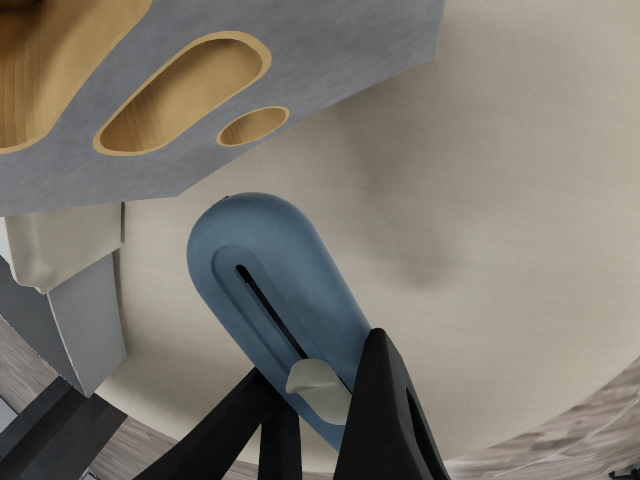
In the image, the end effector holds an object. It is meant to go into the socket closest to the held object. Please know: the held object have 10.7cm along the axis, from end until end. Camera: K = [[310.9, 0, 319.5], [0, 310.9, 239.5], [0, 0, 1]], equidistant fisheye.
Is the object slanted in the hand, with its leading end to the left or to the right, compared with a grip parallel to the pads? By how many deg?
0°

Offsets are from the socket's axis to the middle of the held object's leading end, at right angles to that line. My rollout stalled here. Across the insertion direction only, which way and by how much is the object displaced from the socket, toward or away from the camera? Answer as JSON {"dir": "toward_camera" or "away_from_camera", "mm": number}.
{"dir": "away_from_camera", "mm": 10.3}

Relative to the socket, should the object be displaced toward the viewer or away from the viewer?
Toward the viewer

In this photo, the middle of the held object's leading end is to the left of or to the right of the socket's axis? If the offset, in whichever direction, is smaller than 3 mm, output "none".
none

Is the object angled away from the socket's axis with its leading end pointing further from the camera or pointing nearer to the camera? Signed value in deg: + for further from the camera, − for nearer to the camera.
-12

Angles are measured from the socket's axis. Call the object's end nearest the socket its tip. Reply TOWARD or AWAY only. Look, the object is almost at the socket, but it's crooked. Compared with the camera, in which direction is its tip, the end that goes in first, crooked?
TOWARD

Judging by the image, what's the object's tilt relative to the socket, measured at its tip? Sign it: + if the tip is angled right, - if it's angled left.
-9°

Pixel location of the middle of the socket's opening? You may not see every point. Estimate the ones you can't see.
(176, 103)

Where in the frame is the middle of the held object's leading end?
(216, 202)

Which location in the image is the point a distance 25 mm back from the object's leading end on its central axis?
(277, 298)

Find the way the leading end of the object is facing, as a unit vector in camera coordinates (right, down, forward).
[-0.47, -0.83, -0.28]

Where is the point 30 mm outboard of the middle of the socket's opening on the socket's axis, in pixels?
(231, 249)

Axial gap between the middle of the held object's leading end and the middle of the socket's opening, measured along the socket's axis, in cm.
1.93 cm

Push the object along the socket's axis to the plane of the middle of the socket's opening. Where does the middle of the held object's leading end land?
(187, 124)

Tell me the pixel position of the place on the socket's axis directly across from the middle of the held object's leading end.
(208, 193)
